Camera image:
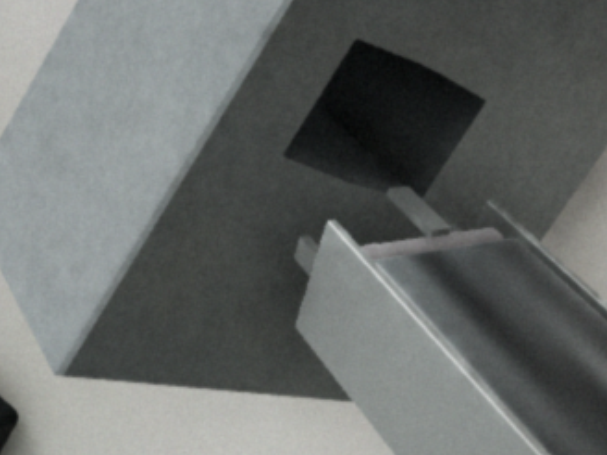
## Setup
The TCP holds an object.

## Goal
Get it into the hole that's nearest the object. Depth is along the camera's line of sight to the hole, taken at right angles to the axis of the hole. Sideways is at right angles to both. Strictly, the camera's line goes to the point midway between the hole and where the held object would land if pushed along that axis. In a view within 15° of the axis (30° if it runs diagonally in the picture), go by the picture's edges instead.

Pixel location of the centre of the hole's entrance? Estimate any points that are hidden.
(390, 126)
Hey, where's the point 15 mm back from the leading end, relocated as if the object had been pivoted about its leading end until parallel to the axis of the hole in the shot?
(467, 333)
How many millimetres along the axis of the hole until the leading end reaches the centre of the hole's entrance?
7.5 mm
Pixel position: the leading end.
(374, 236)
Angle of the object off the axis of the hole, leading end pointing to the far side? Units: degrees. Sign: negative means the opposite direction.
0
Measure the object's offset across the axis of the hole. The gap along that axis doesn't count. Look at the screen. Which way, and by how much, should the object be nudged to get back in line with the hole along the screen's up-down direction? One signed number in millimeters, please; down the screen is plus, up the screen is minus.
-9.0 mm
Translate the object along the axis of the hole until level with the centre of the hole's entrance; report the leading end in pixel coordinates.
(334, 194)
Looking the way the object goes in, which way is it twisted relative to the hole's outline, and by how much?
Counterclockwise, 21°
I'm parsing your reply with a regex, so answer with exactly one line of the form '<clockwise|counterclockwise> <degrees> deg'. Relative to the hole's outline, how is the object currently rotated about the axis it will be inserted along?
counterclockwise 21 deg
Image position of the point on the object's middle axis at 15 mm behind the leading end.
(466, 333)
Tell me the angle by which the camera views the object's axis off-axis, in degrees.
52
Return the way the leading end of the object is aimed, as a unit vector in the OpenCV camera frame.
[-0.55, -0.51, 0.66]
